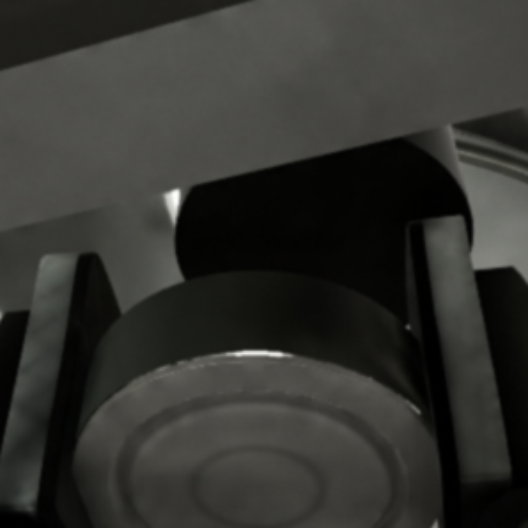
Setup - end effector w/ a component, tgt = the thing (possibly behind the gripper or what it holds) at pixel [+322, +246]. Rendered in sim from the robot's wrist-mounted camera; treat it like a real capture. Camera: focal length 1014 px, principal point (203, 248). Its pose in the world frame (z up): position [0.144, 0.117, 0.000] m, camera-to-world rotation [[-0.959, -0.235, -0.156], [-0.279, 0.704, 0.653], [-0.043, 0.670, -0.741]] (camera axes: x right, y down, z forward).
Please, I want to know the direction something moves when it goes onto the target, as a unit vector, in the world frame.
[0.00, 0.00, -1.00]
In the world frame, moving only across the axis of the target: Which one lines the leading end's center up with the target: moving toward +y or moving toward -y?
-y
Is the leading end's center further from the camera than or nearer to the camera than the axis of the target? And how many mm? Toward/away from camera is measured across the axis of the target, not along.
0 mm
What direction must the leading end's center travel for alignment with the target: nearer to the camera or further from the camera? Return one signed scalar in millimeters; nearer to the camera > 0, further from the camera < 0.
0
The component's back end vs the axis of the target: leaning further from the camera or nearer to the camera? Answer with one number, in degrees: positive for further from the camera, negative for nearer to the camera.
-2
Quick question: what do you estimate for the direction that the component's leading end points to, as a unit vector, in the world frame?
[-0.02, 0.03, -1.00]
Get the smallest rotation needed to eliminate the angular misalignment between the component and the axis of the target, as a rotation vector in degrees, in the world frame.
[-2, -1, 0]
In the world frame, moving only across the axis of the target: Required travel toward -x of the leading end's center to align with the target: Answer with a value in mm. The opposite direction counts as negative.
8
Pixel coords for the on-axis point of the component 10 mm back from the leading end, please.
(257, 469)
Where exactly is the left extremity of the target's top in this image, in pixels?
(173, 251)
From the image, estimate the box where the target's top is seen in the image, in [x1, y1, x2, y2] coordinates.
[174, 124, 474, 347]
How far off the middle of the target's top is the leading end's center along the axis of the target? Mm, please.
26 mm
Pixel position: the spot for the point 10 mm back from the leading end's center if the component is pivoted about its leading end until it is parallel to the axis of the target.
(258, 471)
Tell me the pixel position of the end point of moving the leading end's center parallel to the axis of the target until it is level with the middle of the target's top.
(259, 250)
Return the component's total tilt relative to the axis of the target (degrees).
2
